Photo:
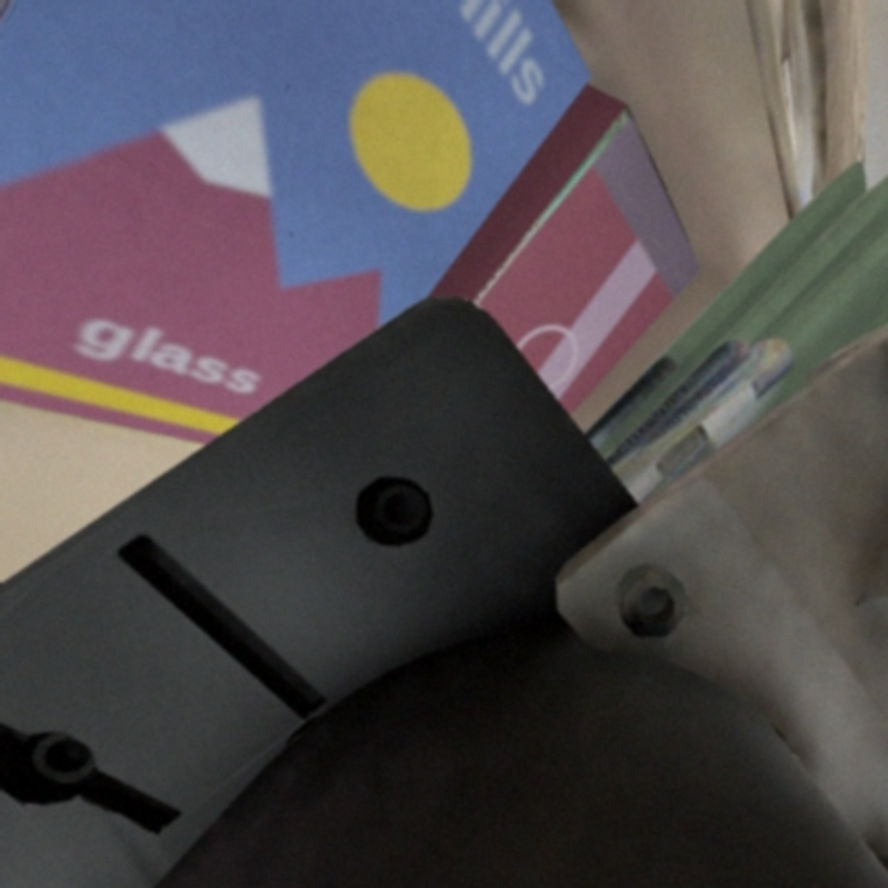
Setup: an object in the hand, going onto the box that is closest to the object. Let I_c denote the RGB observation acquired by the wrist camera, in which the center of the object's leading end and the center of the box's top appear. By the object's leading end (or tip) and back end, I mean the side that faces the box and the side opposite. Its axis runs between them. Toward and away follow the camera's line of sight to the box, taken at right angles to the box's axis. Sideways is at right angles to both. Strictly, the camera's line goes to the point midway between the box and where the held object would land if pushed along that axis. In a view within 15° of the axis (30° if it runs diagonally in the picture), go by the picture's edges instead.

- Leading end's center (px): (678, 439)
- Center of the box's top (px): (543, 355)
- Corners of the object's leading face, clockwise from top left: (846, 160), (846, 342), (575, 608), (425, 582)
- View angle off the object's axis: 58.8°
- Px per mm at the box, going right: 2.1
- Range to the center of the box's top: 23.8 cm
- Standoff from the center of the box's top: 81 mm
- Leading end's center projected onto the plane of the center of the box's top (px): (570, 334)
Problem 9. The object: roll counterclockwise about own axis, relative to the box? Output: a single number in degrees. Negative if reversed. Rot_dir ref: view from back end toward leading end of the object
-5.8
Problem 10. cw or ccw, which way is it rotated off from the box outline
cw
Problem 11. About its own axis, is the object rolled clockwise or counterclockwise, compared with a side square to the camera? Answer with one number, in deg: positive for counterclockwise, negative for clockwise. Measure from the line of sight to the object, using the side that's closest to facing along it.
-4.5
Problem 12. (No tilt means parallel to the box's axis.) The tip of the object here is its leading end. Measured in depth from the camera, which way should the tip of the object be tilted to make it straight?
Toward the camera
